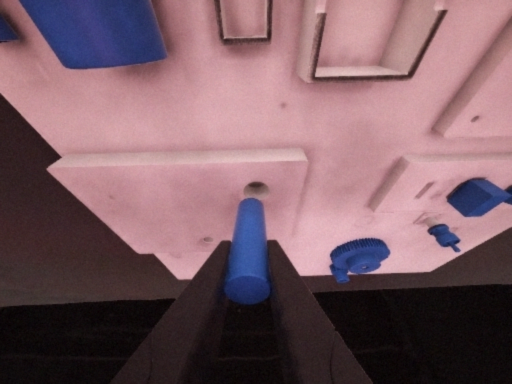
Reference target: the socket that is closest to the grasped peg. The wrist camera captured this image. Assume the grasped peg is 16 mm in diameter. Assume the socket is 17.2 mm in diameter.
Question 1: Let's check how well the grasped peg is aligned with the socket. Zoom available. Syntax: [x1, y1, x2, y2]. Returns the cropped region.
[140, 170, 310, 340]
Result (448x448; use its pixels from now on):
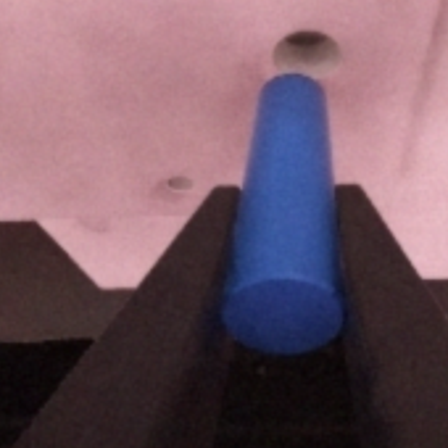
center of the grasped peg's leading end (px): (292, 103)
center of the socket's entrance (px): (306, 57)
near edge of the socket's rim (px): (306, 31)
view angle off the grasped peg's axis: 32°
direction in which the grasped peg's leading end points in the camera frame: [-0.01, -0.45, 0.89]
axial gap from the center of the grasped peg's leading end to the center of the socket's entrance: 15 mm
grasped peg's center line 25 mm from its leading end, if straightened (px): (292, 206)
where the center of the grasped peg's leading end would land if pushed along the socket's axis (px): (292, 57)
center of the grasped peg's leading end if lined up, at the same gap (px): (308, 103)
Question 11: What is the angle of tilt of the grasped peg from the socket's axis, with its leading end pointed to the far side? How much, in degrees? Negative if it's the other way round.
17
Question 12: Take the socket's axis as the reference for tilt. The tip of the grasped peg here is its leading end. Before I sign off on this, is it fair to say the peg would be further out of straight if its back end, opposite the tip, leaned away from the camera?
No
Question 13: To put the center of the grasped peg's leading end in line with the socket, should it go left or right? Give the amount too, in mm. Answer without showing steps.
right, 4 mm
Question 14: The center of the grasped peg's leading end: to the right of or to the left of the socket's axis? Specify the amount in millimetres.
left, 4 mm
